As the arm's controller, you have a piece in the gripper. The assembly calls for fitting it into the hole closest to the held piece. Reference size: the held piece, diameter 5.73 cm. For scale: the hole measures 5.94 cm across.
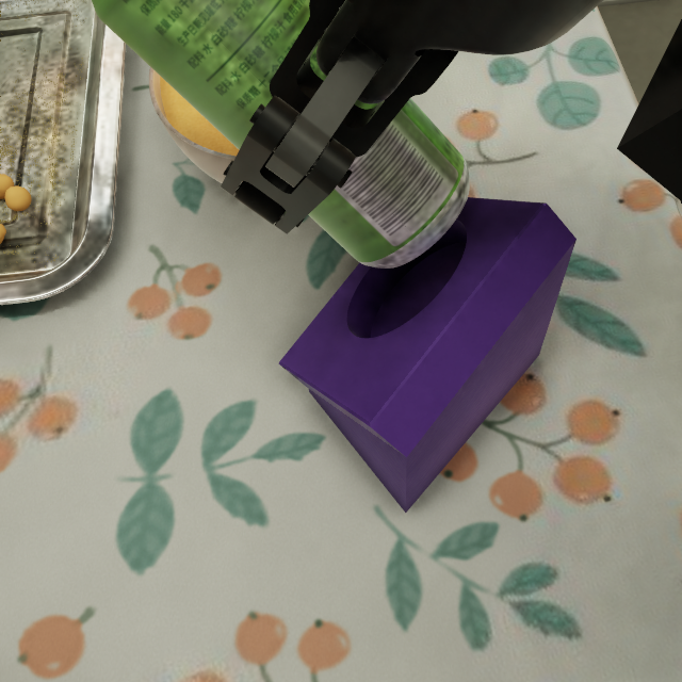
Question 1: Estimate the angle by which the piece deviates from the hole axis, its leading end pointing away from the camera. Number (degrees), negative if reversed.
0
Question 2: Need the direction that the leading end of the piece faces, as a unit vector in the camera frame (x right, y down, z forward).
[0.68, 0.59, 0.43]
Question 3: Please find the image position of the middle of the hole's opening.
[404, 276]
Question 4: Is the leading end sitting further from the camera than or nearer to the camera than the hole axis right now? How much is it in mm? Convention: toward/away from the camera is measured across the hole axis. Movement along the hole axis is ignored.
15.7 mm further
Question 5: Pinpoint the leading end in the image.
[420, 221]
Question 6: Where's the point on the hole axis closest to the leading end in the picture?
[396, 268]
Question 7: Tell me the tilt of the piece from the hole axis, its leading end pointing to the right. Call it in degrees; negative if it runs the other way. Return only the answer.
+1
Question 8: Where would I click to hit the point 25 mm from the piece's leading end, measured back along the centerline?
[379, 178]
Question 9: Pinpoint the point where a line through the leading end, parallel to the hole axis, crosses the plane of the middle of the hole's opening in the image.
[428, 228]
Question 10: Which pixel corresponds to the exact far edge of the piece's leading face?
[403, 205]
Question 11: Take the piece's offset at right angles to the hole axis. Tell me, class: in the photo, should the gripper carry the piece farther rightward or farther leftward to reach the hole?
It should carry it farther leftward.
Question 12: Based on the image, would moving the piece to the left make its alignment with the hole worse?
No
